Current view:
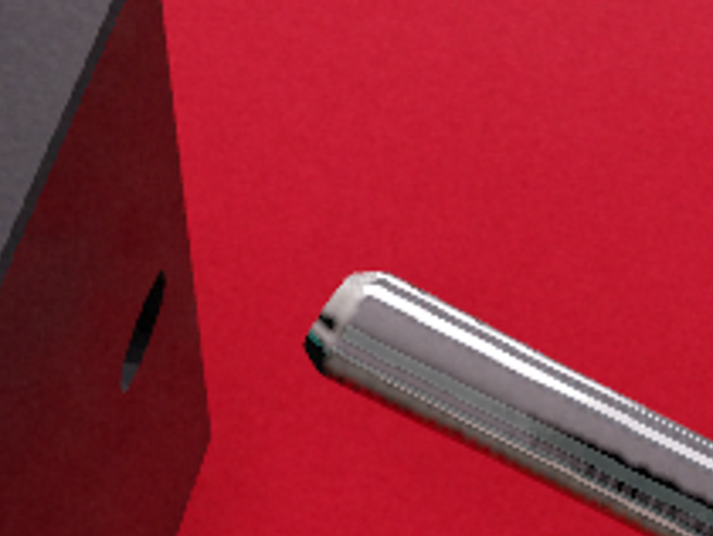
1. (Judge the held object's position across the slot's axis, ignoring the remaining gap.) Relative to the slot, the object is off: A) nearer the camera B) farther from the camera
A

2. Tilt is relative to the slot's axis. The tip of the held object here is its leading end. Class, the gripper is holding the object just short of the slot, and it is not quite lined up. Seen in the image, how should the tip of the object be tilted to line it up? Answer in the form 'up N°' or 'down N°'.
down 16°

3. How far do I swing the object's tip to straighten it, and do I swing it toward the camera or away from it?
5°, toward the camera

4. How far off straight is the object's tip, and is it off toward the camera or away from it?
5°, away from the camera

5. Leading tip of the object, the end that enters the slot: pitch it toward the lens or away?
Toward the lens

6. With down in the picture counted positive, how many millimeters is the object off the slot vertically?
-4.5 mm

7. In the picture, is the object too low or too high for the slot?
It's too high in the picture.

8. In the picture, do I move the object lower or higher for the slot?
Move it lower in the picture.
